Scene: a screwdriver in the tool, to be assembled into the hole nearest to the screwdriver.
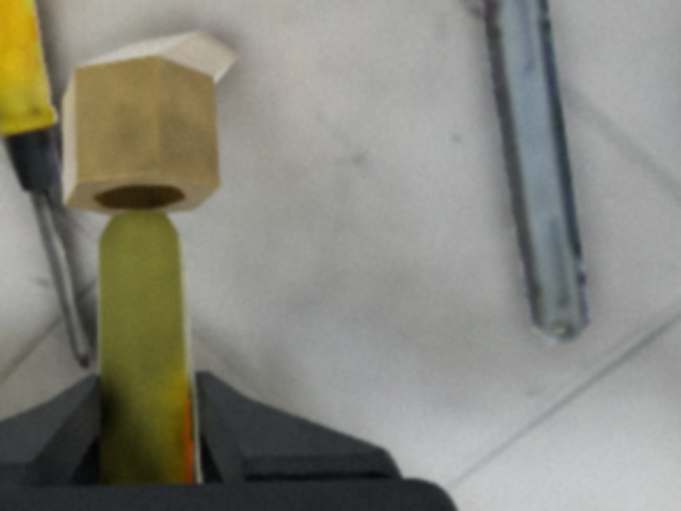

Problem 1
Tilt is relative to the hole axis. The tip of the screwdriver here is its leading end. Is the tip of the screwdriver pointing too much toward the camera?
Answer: No
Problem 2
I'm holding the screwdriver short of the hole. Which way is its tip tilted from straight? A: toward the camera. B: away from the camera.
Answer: B
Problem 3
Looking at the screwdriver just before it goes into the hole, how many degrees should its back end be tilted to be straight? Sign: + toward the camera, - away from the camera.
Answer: -5°
